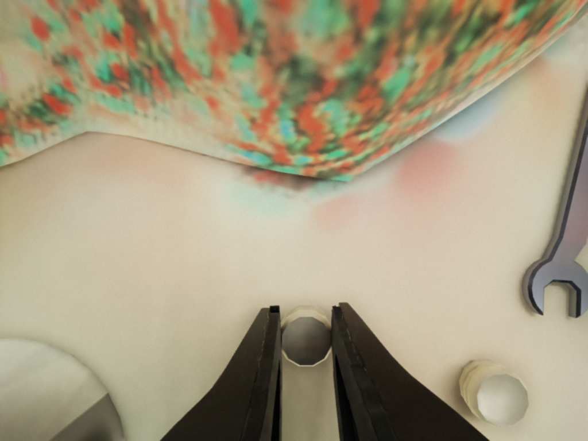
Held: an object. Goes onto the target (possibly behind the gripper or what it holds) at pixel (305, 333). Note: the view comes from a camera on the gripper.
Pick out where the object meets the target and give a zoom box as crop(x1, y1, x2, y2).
crop(270, 280, 370, 380)
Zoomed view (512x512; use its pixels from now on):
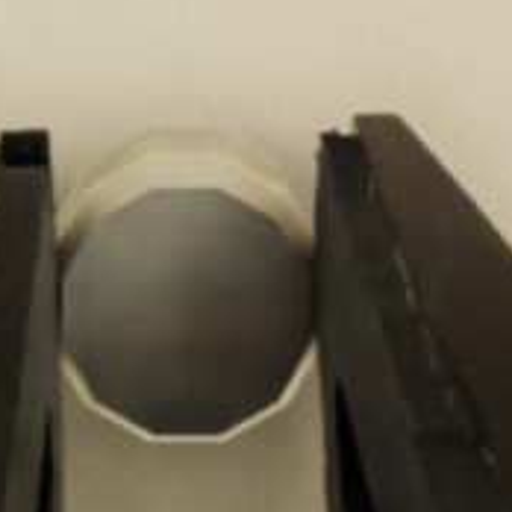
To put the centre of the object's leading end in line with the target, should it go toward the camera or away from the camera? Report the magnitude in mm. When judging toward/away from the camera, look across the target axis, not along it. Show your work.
Leading end at [184, 283], target at [183, 272]
Gap along the axis ≈ 3.3 mm
Pushed straight on, it lands at [183, 268]
Its miss has a component of 4.0 px toward the camera
Scale that way ≈ 16.8 px/mm
Offset = 4.0 / 16.8 = 0.2 mm
=> Away, 0.2 mm
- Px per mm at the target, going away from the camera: 16.8
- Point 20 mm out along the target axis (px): [193, 385]
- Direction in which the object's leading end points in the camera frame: [0.01, 0.00, 1.00]
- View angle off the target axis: 15 degrees
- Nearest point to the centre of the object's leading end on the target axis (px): [185, 287]
